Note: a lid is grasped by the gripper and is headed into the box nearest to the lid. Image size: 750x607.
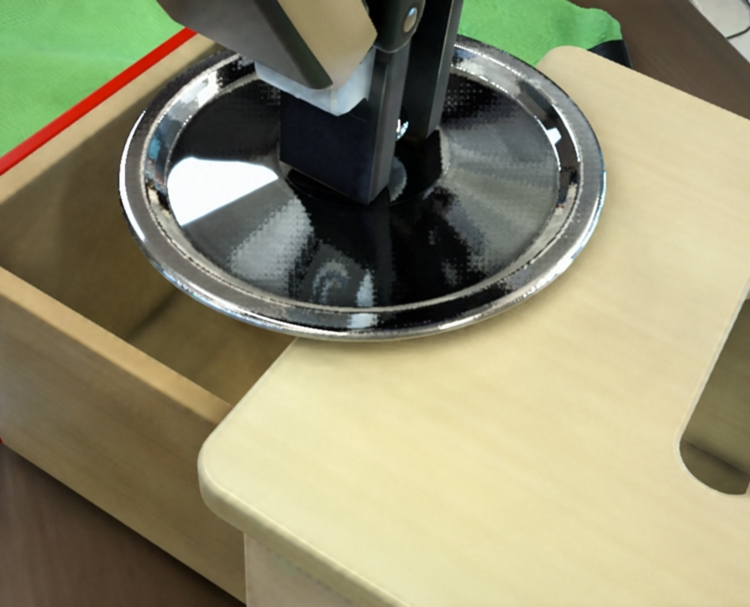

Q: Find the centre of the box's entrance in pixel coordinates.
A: (319, 214)
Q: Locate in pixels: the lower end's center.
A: (364, 163)
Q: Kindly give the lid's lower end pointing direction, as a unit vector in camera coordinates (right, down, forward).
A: [-0.02, 0.67, 0.75]
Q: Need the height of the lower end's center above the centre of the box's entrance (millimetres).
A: 18.6 mm
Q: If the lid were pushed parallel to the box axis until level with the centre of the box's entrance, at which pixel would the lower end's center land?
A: (356, 225)
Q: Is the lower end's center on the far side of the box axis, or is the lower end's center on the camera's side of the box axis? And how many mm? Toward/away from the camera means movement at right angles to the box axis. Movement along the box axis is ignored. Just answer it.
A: Camera's side, 2.1 mm
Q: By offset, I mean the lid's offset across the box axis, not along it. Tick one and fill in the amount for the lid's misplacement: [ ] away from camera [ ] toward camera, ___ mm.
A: Toward camera, 2.1 mm
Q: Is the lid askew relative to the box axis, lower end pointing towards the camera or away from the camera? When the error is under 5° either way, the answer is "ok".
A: ok
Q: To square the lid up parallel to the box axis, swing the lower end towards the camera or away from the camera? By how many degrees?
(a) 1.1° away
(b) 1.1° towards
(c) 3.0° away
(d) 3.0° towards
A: c
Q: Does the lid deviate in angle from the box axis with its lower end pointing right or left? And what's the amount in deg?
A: Right, 5.7°
